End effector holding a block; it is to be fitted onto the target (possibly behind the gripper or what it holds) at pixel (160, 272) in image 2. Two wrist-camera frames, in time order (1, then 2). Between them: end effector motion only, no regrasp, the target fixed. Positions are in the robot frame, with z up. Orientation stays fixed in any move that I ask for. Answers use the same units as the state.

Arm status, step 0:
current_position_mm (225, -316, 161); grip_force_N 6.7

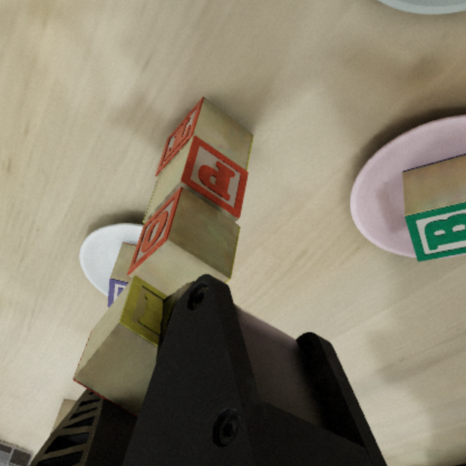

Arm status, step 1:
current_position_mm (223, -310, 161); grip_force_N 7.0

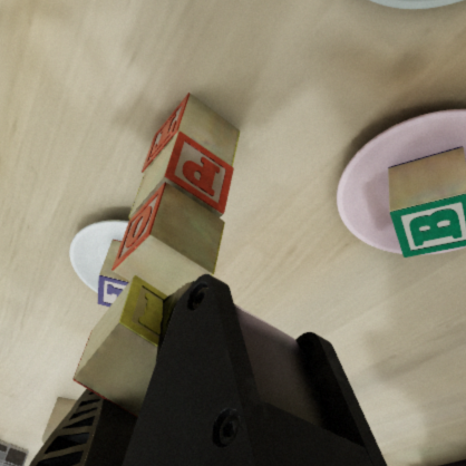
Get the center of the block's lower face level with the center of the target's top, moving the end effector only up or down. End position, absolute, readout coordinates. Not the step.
(223, -310, 136)
